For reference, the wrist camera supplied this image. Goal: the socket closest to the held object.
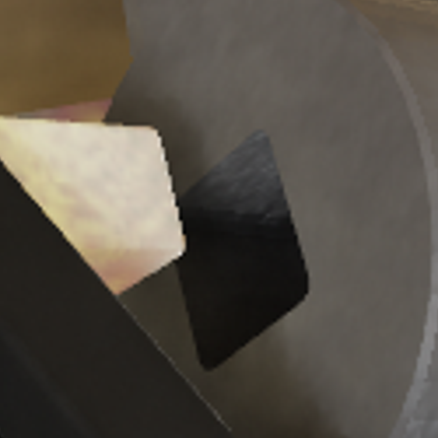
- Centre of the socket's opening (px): (233, 250)
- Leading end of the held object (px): (145, 212)
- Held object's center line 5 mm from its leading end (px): (87, 210)
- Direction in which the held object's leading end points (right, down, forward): [0.86, 0.14, 0.49]
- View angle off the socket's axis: 51°
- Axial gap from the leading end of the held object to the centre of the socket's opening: 7.0 mm
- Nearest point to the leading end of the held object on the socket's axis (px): (157, 242)
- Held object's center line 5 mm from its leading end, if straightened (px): (89, 205)
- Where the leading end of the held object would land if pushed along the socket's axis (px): (221, 220)
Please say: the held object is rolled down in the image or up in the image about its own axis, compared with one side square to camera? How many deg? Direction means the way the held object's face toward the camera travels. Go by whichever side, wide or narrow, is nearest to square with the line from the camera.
24° up
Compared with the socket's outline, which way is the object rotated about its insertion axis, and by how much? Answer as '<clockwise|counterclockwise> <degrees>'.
clockwise 4
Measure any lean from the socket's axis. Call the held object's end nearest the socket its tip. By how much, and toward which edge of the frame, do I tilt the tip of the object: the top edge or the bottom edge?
4° toward the bottom edge
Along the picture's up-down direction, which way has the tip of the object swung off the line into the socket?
Upward
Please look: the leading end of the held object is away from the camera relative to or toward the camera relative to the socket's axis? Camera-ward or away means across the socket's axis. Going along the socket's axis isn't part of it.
Away
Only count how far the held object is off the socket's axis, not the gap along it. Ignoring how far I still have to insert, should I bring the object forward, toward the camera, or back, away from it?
I should bring it forward.
